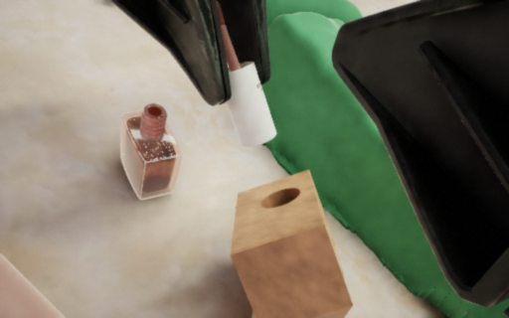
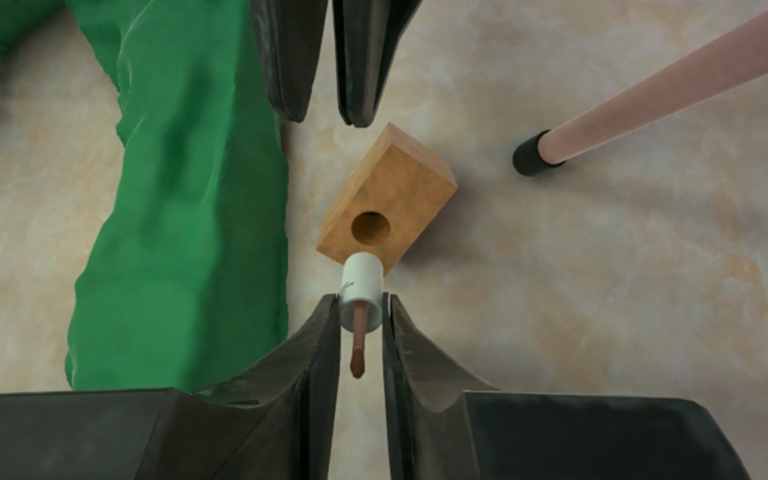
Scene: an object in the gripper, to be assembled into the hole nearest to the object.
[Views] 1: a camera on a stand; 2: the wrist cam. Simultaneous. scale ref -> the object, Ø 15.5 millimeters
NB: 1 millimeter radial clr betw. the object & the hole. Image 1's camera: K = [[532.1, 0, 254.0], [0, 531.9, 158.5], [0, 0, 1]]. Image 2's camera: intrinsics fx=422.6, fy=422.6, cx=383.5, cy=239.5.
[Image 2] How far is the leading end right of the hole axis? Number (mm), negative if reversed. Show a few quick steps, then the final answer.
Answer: Leading end at (363, 268), hole at (370, 228)
Gap along the axis ≈ 24.8 mm
Pushed straight in, it lands at (365, 237)
Its miss has a component of 5.5 px left
Scale that way ≈ 2.24 px/mm
Offset = 5.5 / 2.24 = 2.5 mm
So: -2.5
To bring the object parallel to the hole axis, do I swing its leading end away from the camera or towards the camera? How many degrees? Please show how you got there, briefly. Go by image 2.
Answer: Leading end at (363, 268)
50 mm back along its center line: (358, 355)
If it were straight, that would be at (358, 362)
The difference has a component of 6.9 px towards the camera
At about 2.46 px/mm, that's 6.9 / 2.46 = 2.8 mm
Its back end leans asin(2.8 / 50) = 3° that way, so its leading end points away from the camera
So: Towards, 3°
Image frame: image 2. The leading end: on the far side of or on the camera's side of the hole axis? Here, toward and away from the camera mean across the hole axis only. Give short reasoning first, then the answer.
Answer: Image 2: leading end at (363, 268), hole at (370, 228)
Image 1: leading end at (259, 140), hole at (280, 197)
Let g be the gap along the axis, d the offset away from image 2's camera, and s the offset to the right in image 2
s ≈ -2.4 mm
In image 2 it looks 15.8 mm out along the axis: 0.48 g + 0.88 d + 0.01 s = 15.8
In image 1 it looks 25.0 mm out along the axis: 0.94 g + 0.31 d - 0.15 s = 25.0
Solving: g = 24.7 mm, d = 4.5 mm
So: Far side
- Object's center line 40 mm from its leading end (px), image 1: (227, 46)
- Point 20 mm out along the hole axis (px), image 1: (263, 154)
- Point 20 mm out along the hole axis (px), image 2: (370, 252)
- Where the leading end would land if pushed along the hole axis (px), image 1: (279, 193)
